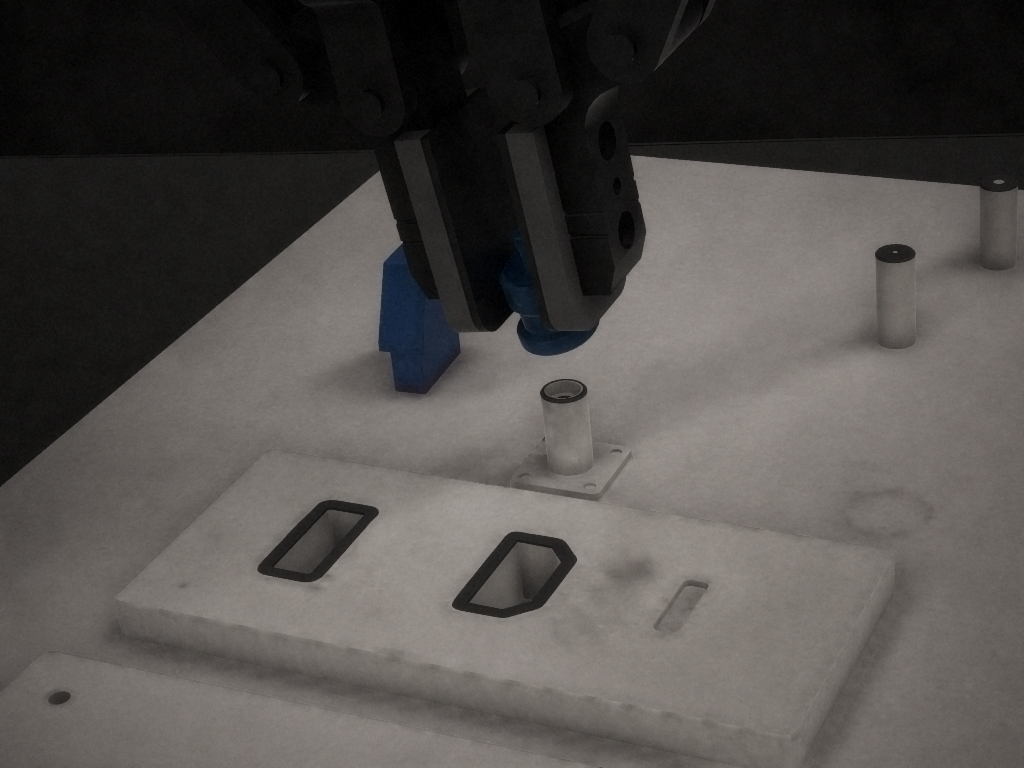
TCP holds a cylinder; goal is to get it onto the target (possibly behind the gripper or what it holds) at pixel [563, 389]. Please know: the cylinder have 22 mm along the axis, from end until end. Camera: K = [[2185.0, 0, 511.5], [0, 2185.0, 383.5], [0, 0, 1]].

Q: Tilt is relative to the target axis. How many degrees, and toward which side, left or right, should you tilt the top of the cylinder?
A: 13 degrees, right
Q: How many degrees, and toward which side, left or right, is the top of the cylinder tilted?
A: 13 degrees, left
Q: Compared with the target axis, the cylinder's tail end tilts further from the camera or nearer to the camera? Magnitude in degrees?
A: 9° nearer
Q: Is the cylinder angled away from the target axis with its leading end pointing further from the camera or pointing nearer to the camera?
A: Further
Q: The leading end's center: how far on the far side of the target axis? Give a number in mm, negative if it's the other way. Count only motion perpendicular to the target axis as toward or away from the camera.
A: 2
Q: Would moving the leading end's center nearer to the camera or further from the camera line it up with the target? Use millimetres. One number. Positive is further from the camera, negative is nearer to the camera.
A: -2
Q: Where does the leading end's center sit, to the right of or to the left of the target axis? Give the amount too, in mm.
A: 1 mm right
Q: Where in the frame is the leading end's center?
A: (561, 331)
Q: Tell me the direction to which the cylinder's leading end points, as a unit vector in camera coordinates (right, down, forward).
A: [0.32, 0.75, 0.58]
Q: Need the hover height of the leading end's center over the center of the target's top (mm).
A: 10
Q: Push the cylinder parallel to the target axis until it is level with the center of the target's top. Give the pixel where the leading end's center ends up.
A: (565, 382)
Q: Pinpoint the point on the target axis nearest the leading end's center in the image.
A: (558, 338)
